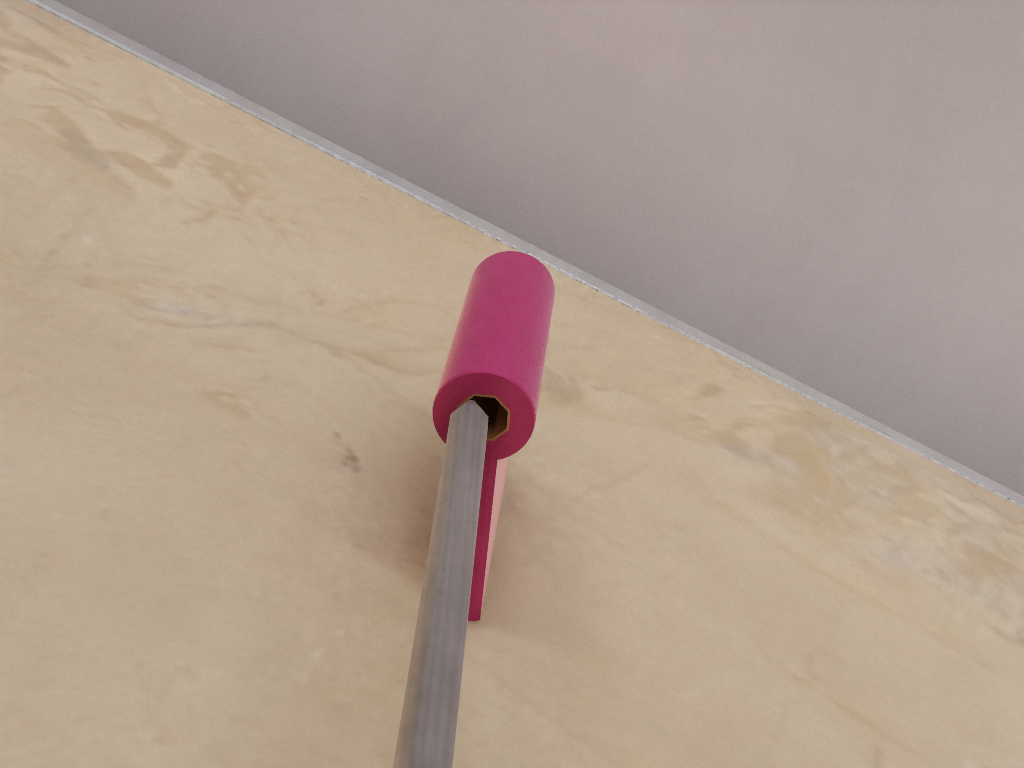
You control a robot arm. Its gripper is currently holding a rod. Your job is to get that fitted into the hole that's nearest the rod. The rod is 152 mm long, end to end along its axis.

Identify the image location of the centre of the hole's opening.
(483, 417)
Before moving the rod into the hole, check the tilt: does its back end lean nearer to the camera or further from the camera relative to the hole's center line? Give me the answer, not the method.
Nearer
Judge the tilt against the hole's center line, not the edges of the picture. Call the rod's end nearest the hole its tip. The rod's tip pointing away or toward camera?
away
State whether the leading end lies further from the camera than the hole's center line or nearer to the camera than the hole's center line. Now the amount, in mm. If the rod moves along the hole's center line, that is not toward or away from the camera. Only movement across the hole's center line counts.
3.9 mm nearer
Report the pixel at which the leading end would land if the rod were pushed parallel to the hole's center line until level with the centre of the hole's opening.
(473, 394)
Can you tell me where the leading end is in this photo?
(471, 404)
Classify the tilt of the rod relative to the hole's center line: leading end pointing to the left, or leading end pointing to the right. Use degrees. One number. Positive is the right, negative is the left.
-3.1
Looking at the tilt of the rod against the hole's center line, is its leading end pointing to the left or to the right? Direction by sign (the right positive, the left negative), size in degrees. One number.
-3.1
